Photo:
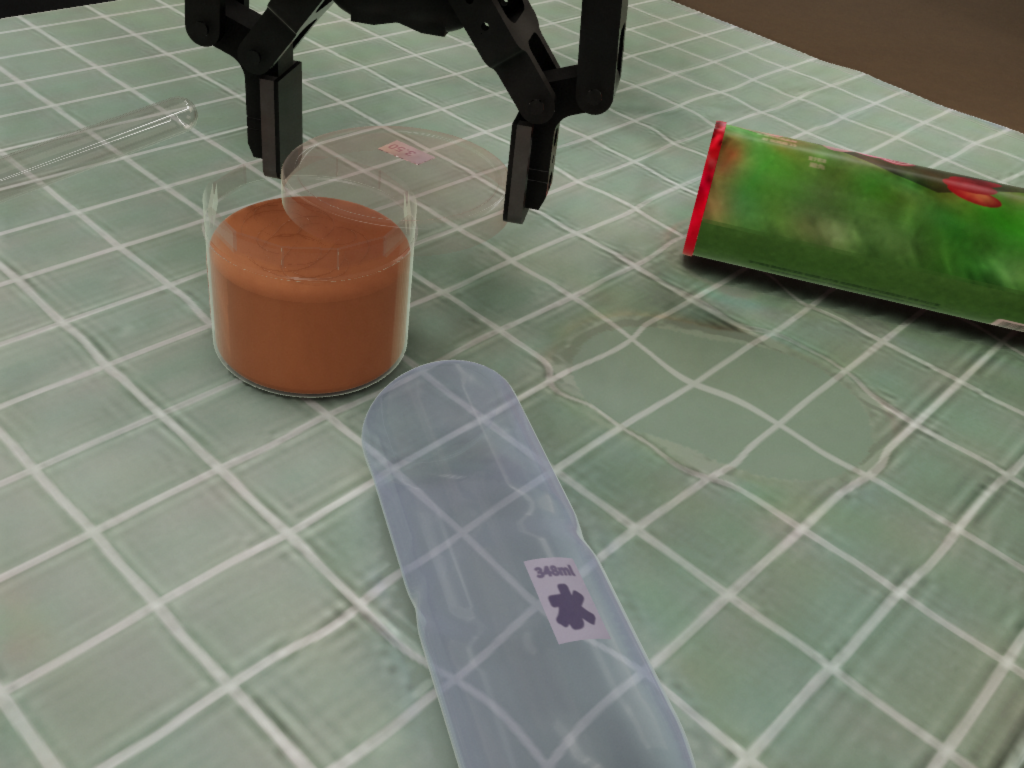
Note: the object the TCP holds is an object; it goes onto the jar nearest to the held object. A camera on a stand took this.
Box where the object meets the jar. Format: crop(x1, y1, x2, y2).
crop(0, 0, 600, 600)
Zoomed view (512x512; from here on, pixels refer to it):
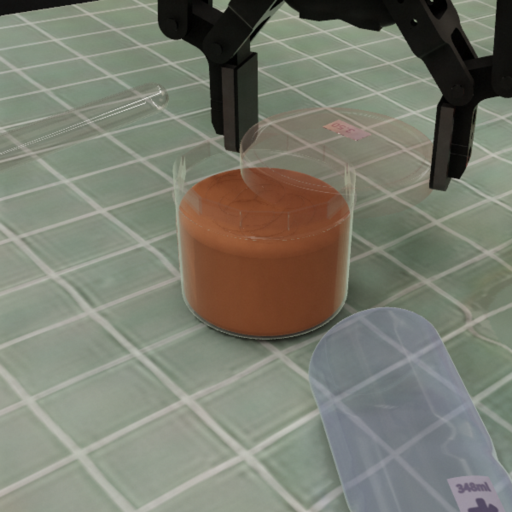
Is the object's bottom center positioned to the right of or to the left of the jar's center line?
Right
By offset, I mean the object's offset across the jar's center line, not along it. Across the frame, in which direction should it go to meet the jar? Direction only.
left
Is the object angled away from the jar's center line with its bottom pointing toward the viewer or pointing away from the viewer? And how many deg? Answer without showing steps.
Toward, 1°
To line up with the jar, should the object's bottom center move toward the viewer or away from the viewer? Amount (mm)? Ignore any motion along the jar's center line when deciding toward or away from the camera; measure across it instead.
Away, 13.2 mm
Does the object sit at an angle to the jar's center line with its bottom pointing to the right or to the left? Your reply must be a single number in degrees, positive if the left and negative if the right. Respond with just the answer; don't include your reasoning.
-1
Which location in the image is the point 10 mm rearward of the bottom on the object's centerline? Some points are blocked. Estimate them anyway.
[340, 148]
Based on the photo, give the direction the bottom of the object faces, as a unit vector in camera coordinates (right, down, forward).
[-0.10, 0.79, 0.60]
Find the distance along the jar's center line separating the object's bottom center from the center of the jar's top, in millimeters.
8.9 mm
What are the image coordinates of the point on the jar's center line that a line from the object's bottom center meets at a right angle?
[266, 151]
